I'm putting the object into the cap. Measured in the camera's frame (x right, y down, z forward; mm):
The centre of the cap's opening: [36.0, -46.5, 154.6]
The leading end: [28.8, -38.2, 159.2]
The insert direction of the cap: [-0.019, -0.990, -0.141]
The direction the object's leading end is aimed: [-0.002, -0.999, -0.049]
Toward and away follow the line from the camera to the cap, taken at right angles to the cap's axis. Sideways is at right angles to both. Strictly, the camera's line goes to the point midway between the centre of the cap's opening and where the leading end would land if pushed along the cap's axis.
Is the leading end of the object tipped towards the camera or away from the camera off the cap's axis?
away
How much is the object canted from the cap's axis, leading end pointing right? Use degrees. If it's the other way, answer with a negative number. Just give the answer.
0
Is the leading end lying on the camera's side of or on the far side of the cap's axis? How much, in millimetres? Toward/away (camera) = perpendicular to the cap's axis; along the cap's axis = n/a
far side, 1.8 mm
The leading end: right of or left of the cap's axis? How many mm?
left, 7.8 mm
